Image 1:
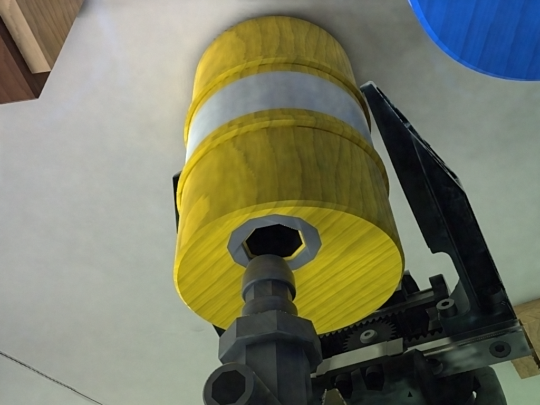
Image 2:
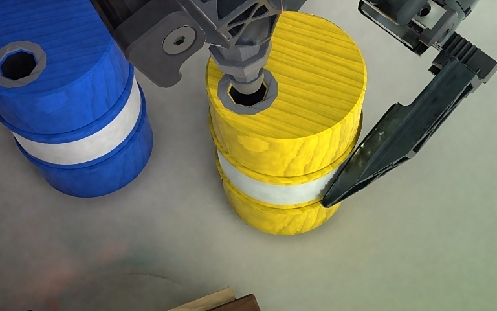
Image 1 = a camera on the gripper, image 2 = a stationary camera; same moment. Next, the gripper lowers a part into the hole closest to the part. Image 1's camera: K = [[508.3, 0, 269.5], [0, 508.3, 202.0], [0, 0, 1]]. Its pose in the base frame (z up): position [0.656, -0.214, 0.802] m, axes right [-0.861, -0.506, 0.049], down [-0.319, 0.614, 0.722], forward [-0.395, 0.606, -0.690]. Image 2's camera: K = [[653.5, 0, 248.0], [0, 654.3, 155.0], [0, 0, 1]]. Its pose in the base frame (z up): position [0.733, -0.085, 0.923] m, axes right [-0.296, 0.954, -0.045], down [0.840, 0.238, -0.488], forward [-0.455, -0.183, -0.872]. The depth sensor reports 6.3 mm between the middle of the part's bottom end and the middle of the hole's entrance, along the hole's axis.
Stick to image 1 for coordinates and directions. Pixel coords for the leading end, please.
[267, 267]
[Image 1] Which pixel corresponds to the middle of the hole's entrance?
[274, 245]
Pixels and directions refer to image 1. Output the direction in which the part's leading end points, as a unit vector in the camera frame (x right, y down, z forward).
[-0.03, -0.67, 0.74]
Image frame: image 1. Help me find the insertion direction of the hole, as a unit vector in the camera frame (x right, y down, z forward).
[-0.05, -0.72, 0.69]
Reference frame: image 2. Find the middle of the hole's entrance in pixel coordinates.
[247, 89]
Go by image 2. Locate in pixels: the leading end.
[248, 83]
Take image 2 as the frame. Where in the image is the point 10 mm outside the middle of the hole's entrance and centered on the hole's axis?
[246, 73]
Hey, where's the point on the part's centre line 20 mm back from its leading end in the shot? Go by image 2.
[241, 49]
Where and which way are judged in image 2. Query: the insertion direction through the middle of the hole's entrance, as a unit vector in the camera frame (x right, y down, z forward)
[0.05, 0.49, 0.87]
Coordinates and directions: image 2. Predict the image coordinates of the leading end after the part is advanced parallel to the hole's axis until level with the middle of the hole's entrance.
[248, 93]
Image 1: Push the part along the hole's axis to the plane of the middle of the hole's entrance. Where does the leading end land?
[266, 246]
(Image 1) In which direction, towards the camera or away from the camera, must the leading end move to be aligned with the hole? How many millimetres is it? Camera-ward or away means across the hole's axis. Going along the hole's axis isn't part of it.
0 mm
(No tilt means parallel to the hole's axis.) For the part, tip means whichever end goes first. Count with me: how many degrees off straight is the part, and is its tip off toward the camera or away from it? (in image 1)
4.4 degrees, away from the camera.
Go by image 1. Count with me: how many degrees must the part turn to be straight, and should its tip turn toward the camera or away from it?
4.4 degrees, toward the camera.
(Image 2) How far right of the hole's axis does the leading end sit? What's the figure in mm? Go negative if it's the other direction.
0
